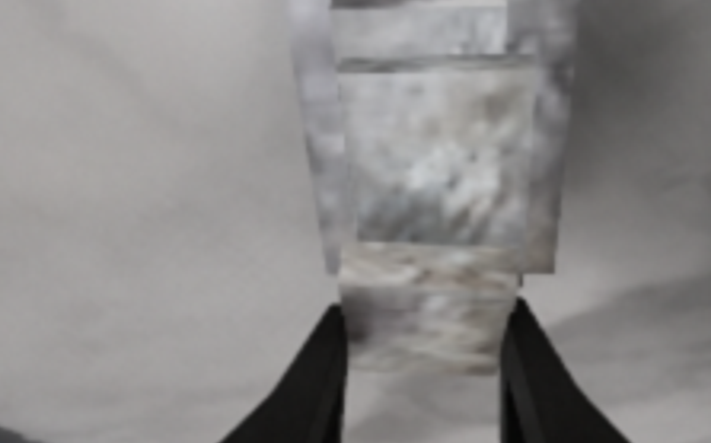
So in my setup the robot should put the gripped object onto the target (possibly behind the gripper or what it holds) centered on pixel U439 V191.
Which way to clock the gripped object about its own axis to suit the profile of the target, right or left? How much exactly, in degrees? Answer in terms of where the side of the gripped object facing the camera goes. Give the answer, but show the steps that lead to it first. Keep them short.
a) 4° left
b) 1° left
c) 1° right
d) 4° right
Across its leading end, its midline runs from (347, 290) to (505, 298)
Matched to the target, that would run from (347, 293) to (505, 295)
So it's rolled about 4° right
Answer: a
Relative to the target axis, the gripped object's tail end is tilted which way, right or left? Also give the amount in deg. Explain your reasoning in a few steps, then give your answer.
Leading end at (426, 294)
10 mm back along its center line: (424, 343)
If it were straight, that would be at (424, 335)
The difference has a component of 0.5 px left
At about 5.48 px/mm, that's 0.5 / 5.48 = 0.1 mm
Its tail end leans asin(0.1 / 10) = 1° that way, so its leading end points right
Answer: left, 1°
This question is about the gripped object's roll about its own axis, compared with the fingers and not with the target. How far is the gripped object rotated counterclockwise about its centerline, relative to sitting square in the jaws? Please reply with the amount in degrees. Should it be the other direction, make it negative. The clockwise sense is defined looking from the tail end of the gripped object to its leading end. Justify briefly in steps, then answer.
Across its leading end, its midline runs from (347, 290) to (505, 298)
Square in the fingers, that would run from (347, 290) to (505, 297)
So it's rolled about 0°
Answer: 0
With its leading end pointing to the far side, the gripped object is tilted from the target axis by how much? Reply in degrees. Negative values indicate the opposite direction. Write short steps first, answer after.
Leading end at (426, 294)
10 mm back along its center line: (424, 343)
If it were straight, that would be at (424, 335)
The difference has a component of 9.1 px to the far side
At about 3.46 px/mm, that's 9.1 / 3.46 = 2.6 mm
Its tail end leans asin(2.6 / 10) = 15° that way, so its leading end points to the near side
Answer: -15
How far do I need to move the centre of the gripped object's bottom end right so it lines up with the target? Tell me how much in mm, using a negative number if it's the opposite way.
2.1
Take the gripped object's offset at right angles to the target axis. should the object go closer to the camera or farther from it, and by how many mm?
closer to the camera, 17.5 mm
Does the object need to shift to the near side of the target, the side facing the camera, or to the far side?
near
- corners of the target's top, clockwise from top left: (336, 73), (537, 68), (523, 287), (363, 288)
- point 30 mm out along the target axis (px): (438, 317)
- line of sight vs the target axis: 42°
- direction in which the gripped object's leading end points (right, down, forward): [0.05, -0.87, 0.50]
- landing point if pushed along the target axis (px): (427, 258)
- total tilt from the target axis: 15°
